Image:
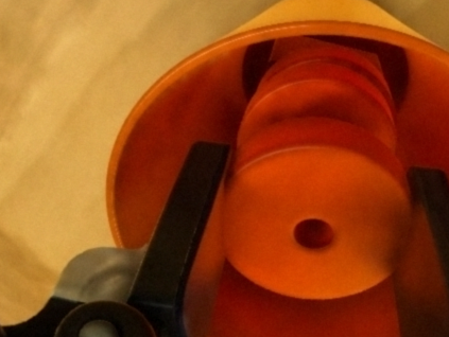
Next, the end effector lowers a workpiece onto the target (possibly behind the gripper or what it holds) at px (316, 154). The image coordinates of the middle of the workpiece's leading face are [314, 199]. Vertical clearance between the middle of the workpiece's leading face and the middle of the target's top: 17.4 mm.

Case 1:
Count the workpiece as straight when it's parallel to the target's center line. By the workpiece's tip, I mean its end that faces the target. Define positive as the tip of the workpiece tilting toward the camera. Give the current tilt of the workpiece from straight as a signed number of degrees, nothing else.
2
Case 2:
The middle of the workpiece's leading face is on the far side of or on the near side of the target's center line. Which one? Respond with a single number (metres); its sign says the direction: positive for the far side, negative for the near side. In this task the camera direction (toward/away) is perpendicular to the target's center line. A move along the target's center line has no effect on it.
-0.0001
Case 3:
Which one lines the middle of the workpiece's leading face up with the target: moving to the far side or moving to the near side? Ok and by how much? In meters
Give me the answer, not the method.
far side, 0.0001 m
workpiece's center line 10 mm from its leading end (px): [313, 234]
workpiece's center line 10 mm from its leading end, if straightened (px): [313, 233]
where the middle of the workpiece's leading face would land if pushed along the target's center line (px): [316, 154]
